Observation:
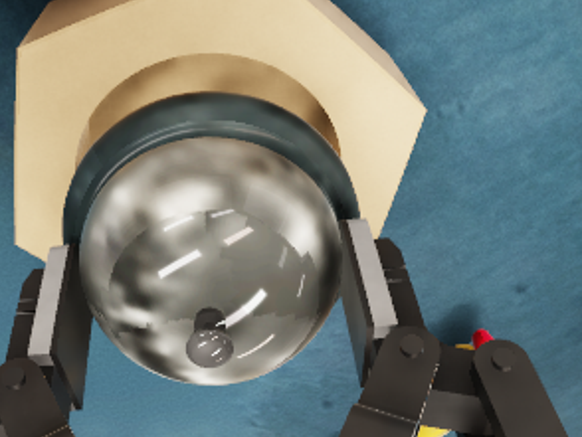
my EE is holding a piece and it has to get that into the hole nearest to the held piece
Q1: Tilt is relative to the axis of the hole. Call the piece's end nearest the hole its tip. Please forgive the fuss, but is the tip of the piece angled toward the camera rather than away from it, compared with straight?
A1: No
